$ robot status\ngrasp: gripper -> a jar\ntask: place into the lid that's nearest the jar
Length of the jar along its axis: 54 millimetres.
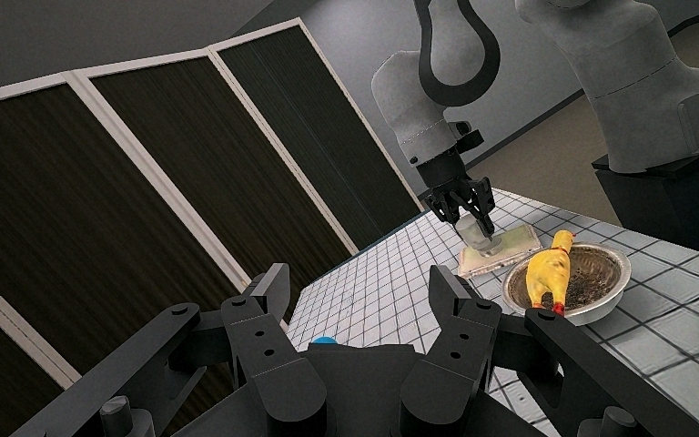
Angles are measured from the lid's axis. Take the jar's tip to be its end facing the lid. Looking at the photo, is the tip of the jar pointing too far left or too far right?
It's pointing too far right.

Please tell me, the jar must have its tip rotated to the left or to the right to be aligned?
To the left.

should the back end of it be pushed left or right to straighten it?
right

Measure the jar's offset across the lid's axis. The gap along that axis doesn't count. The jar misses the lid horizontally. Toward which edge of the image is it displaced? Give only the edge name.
left

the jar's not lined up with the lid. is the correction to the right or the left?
to the right

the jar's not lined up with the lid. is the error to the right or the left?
to the left
